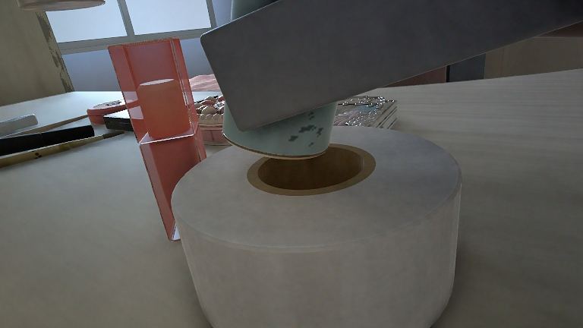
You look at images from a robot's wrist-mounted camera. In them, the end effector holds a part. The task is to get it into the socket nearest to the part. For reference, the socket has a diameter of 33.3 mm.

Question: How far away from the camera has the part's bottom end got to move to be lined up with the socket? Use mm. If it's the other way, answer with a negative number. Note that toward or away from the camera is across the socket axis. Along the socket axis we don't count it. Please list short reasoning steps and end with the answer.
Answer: Bottom at x=275, y=140, socket at x=310, y=165
Gap along the axis ≈ 9.2 mm
Pushed straight in, it lands at x=279, y=168
Its miss has a component of 1.0 px further from the camera
Scale that way ≈ 1.22 px/mm
Offset = 1.0 / 1.22 = 0.8 mm
Answer: -0.8

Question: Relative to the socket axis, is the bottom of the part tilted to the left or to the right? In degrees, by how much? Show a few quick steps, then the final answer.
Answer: Bottom at x=275, y=140
10 mm back along its center line: x=280, y=108
If it were straight, that would be at x=271, y=108
The difference has a component of 9.1 px to the right
At about 3.39 px/mm, that's 9.1 / 3.39 = 2.7 mm
Its tail end leans asin(2.7 / 10) = 16° that way, so its bottom points to the left
Answer: 16 degrees left

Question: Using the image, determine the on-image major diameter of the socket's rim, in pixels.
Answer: 107

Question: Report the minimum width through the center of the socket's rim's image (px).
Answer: 42

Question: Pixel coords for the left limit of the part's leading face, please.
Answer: x=222, y=133

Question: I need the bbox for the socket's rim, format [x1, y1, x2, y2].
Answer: [257, 146, 364, 189]

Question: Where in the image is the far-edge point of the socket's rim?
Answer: x=305, y=147

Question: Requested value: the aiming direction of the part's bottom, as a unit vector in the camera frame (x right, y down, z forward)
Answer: [-0.15, 0.92, 0.37]
